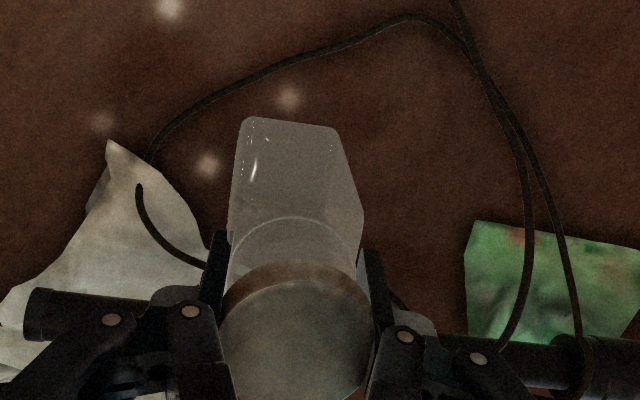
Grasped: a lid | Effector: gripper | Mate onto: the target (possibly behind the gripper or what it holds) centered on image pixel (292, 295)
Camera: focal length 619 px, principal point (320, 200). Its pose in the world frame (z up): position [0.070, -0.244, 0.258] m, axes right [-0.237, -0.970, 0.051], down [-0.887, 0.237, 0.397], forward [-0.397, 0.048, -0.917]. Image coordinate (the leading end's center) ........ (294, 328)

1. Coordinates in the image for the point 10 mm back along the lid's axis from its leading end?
(294, 350)
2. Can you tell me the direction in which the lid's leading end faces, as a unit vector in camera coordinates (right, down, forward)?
[-0.06, -0.40, 0.91]
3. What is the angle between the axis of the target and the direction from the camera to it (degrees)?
32
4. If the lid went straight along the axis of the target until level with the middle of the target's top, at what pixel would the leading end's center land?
(294, 318)
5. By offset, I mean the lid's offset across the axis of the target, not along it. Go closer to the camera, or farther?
Closer.
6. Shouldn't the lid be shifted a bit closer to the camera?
Yes
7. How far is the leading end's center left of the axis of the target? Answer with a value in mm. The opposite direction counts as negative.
-0.2
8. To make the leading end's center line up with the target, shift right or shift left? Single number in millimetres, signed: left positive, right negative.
0.2
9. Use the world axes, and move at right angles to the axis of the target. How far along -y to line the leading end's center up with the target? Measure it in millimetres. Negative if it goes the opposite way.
1.6
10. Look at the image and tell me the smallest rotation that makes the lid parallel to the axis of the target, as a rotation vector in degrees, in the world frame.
[0, 0, 0]
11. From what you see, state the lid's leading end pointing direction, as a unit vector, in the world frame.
[0.01, 0.01, -1.00]
